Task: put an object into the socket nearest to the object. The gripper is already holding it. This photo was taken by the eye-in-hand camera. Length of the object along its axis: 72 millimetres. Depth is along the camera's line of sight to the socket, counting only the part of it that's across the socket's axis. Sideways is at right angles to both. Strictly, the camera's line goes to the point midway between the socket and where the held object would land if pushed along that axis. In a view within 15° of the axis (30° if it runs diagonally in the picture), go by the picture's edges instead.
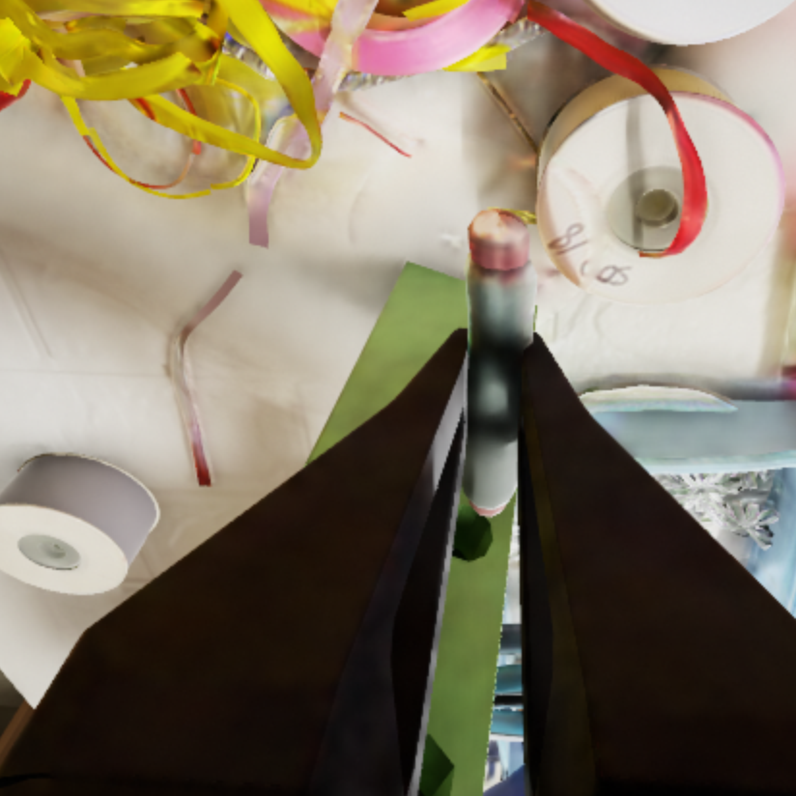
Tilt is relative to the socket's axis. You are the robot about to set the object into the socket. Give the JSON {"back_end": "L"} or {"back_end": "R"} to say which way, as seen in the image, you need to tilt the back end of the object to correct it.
{"back_end": "R"}

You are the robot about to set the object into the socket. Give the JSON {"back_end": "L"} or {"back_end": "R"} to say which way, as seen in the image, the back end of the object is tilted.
{"back_end": "L"}

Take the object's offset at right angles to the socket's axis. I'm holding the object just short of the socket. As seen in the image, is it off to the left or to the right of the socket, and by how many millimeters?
To the right, 1.5 mm

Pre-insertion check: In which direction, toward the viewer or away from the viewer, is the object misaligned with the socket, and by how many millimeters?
Away from the viewer, 0.8 mm

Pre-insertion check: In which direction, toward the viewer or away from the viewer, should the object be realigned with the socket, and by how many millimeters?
Toward the viewer, 0.8 mm
